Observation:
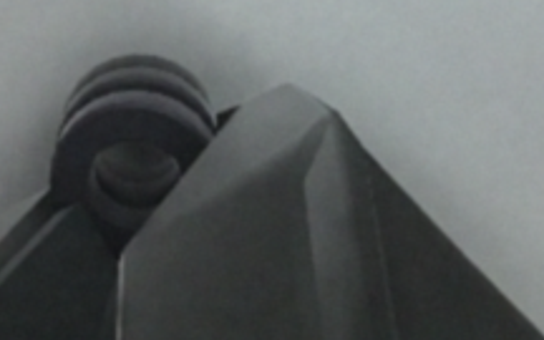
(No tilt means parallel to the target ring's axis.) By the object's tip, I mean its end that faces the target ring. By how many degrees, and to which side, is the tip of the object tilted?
4° to the right
